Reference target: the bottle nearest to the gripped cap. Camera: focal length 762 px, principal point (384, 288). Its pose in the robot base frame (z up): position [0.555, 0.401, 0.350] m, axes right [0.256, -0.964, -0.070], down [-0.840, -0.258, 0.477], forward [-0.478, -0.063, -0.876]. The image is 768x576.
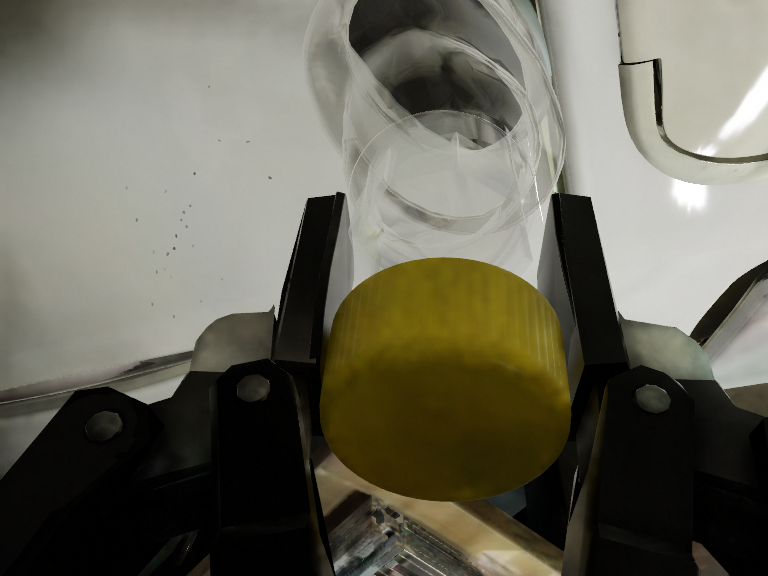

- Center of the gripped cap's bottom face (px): (444, 345)
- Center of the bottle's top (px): (440, 247)
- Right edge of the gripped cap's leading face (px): (561, 347)
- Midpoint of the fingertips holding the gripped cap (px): (444, 228)
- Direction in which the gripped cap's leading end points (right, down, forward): [0.07, -0.66, 0.75]
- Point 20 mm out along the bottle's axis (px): (439, 311)
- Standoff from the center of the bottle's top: 11.3 mm
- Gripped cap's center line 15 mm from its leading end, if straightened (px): (444, 406)
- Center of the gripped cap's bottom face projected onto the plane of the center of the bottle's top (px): (445, 308)
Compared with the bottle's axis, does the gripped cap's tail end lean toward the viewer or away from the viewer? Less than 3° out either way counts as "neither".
Away
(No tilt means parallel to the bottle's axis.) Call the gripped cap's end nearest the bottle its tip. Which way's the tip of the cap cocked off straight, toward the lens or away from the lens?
Toward
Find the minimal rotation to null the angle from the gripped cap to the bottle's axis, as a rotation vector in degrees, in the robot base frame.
[-3, 12, 0]
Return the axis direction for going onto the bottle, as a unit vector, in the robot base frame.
[0.00, 0.00, -1.00]
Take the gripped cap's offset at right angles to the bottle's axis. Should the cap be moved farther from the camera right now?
No
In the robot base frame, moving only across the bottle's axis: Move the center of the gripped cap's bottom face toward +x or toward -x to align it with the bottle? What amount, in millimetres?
+x, 10.4 mm
